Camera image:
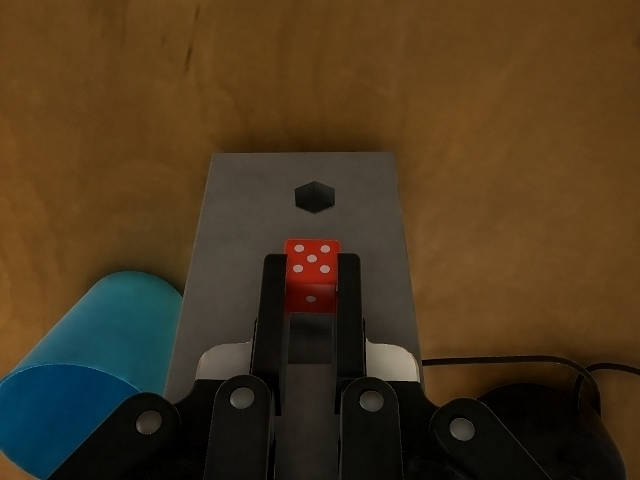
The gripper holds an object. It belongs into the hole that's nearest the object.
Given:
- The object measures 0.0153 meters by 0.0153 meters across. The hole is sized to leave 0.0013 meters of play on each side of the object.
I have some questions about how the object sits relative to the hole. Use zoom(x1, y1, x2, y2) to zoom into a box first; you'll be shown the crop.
zoom(230, 220, 390, 380)
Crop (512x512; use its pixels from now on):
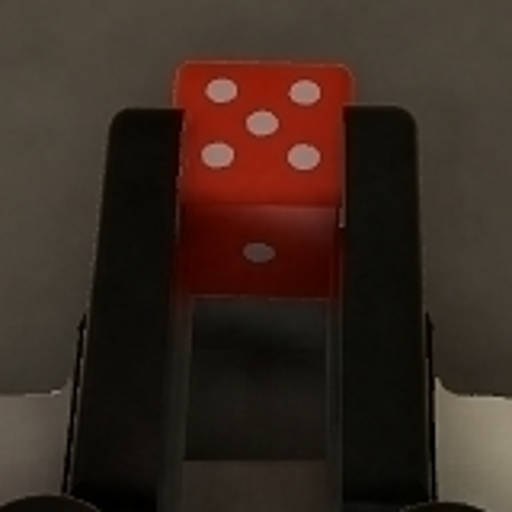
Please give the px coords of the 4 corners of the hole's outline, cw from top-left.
(174, 298), (355, 297), (359, 459), (166, 460)
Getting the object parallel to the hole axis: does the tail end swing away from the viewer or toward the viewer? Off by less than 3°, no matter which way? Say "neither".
neither
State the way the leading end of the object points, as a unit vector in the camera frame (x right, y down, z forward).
[-0.01, 0.67, 0.74]
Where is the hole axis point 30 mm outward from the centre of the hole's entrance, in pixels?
(254, 185)
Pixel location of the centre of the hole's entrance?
(264, 376)
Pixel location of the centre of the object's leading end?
(261, 233)
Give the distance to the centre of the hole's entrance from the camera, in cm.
17.3 cm
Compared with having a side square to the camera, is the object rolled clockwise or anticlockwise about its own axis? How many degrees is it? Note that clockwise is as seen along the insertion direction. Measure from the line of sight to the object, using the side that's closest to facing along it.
clockwise, 1.6°
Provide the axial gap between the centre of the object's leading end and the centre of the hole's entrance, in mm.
19 mm
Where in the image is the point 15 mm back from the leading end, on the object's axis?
(262, 125)
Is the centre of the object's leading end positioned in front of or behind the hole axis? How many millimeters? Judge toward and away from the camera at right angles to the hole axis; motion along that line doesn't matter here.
behind, 3 mm
